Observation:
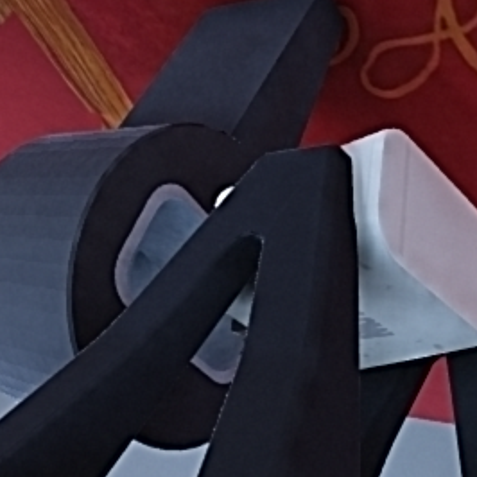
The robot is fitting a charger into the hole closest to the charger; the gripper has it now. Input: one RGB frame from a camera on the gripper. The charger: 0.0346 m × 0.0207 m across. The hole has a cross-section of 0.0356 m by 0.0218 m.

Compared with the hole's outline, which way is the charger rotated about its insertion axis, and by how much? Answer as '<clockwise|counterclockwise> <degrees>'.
counterclockwise 5
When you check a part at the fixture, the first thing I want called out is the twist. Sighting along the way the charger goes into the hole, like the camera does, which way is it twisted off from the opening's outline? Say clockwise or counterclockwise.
counterclockwise
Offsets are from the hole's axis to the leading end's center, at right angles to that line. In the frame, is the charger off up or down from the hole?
down
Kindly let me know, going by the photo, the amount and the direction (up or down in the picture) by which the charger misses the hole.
Down, 2.4 mm
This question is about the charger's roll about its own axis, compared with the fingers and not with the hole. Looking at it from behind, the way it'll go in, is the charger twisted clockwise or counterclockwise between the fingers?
clockwise
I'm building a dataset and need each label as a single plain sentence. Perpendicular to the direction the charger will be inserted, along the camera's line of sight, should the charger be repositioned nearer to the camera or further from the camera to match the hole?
It should be repositioned further from the camera.
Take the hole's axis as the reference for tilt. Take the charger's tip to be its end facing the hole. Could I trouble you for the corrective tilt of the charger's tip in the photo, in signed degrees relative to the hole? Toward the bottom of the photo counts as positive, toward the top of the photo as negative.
-15°
